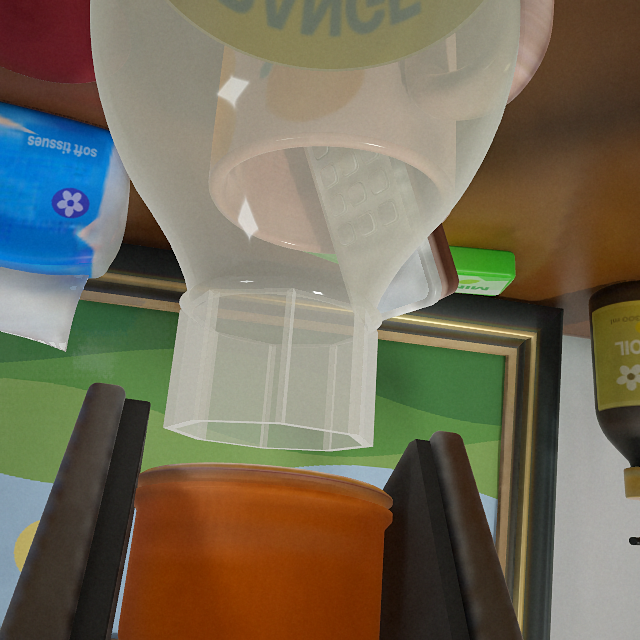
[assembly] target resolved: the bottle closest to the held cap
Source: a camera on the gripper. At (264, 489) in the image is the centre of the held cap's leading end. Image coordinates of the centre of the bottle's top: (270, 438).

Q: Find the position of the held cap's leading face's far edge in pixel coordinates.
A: (263, 507)
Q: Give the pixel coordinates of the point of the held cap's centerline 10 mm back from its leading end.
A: (256, 569)
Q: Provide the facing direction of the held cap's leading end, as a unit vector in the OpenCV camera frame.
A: [0.07, -0.91, 0.41]
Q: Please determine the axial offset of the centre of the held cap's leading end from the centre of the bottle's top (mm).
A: 6.7
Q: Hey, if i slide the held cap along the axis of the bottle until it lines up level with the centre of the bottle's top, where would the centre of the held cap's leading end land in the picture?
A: (269, 438)
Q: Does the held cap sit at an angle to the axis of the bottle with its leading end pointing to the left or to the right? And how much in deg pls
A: 0.4 degrees right
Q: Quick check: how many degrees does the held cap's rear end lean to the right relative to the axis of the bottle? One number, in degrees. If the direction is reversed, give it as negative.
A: -0.4
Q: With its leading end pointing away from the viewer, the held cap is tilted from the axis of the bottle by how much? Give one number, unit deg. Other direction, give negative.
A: +5.9
